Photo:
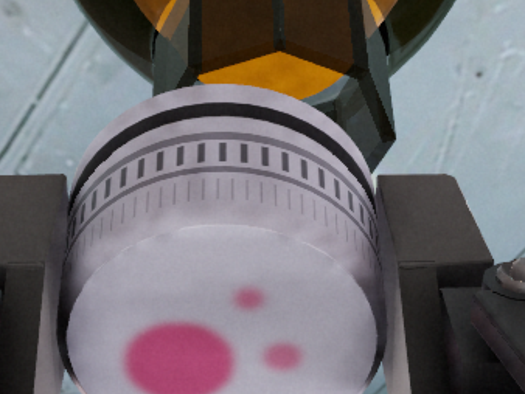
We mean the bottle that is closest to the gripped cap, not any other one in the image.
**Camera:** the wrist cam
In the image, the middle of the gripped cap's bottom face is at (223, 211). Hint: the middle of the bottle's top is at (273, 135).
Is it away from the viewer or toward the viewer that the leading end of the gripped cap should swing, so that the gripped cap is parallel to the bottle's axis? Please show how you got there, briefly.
If it were straight, the gripped cap would be seen about 44° from end-on
It's seen about 38° from end-on
Its back end leans 44 - 38 = 6° toward the viewer, so its leading end points away from the viewer
Answer: Toward

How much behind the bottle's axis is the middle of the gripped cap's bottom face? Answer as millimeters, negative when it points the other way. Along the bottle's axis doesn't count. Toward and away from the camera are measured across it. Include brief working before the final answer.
Leading end at (223, 211), bottle at (273, 135)
Gap along the axis ≈ 7.0 mm
Pushed straight on, it lands at (223, 162)
Its miss has a component of 25.9 px away from the viewer
Scale that way ≈ 7.64 px/mm
Offset = 25.9 / 7.64 = 3.4 mm
Answer: 3.4

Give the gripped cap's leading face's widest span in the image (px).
306 px

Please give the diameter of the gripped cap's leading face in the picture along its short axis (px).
240 px

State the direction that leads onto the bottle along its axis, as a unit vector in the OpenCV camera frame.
[-0.02, -0.71, 0.71]

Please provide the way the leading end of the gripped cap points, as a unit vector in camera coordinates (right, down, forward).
[-0.01, -0.63, 0.77]

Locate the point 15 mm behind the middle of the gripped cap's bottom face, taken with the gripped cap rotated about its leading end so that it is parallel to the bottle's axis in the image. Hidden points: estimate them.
(223, 330)

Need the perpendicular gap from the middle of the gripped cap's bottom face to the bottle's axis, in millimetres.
6.0 mm
